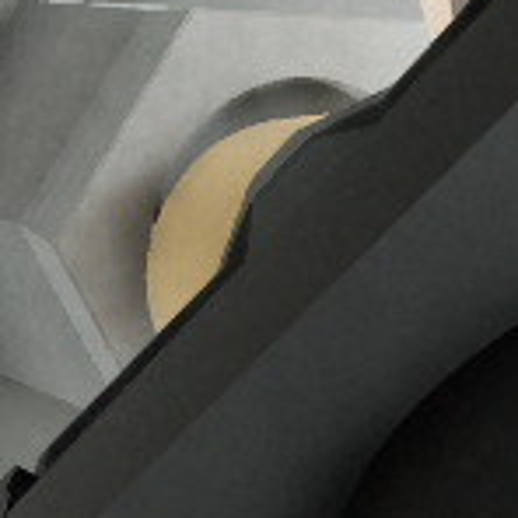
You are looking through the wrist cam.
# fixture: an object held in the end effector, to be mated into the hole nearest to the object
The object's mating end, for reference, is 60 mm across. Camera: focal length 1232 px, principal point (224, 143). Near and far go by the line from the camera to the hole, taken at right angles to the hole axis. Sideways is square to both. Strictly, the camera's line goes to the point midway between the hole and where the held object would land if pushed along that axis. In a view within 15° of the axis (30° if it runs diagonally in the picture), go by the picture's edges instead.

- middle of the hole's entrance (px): (303, 238)
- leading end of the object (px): (283, 265)
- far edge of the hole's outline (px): (430, 288)
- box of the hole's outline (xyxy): [150, 77, 441, 397]
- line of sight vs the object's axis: 28°
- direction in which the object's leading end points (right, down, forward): [-0.38, -0.10, 0.92]
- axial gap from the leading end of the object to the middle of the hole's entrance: 0.006 m
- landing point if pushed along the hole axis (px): (271, 260)

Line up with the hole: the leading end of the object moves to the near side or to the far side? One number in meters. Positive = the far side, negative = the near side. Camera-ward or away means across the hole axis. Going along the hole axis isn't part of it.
+0.005

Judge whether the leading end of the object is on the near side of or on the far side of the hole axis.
near side
